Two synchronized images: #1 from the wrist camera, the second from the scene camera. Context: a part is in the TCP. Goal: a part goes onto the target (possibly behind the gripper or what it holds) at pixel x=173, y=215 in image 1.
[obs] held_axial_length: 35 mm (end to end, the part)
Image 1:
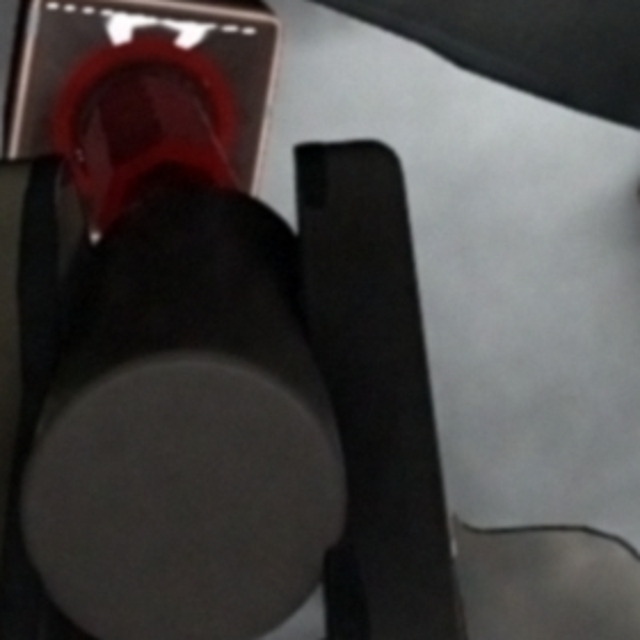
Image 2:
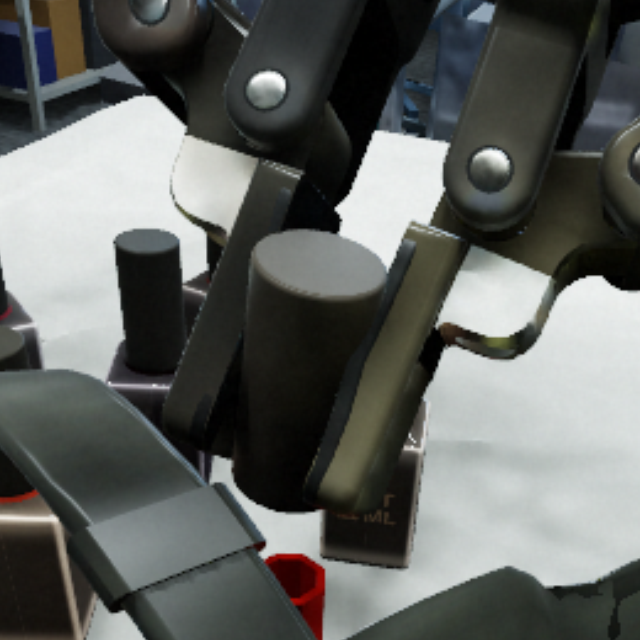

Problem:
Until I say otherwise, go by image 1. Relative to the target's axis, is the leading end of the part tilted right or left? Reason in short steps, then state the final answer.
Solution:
Leading end at (198, 296)
30 mm back along its center line: (187, 470)
If it were straight, that would be at (256, 478)
The difference has a component of 63.5 px left
At about 18.61 px/mm, that's 63.5 / 18.61 = 3.4 mm
Its rear end leans asin(3.4 / 30) = 7° that way, so its leading end points right
So: Right

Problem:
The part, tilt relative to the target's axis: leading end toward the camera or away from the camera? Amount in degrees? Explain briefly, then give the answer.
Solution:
Leading end at (198, 296)
30 mm back along its center line: (187, 470)
If it were straight, that would be at (256, 478)
The difference has a component of 28.9 px toward the camera
At about 16.94 px/mm, that's 28.9 / 16.94 = 1.7 mm
Its rear end leans asin(1.7 / 30) = 3° that way, so its leading end points away from the camera
So: Away, 3°

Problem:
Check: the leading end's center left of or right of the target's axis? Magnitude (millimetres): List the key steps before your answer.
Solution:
Leading end at (198, 296), target at (173, 215)
Gap along the axis ≈ 20.7 mm
Pushed straight on, it lands at (172, 214)
Its miss has a component of 0.3 px left
Scale that way ≈ 11.98 px/mm
Offset = 0.3 / 11.98 = 0.0 mm
So: 0.0 mm

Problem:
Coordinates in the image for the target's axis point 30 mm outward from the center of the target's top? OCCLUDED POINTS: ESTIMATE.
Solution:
(213, 342)

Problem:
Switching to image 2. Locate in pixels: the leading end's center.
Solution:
(289, 475)

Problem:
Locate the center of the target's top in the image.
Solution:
(287, 578)

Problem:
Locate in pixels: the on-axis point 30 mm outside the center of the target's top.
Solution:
(290, 422)

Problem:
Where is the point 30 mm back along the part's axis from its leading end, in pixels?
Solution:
(316, 296)

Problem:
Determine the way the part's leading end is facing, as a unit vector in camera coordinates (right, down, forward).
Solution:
[-0.19, 0.72, 0.67]

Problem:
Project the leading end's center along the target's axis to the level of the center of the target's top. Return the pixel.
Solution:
(287, 578)

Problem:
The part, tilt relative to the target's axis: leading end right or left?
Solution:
Left

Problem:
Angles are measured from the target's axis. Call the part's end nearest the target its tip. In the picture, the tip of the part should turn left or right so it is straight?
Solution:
right
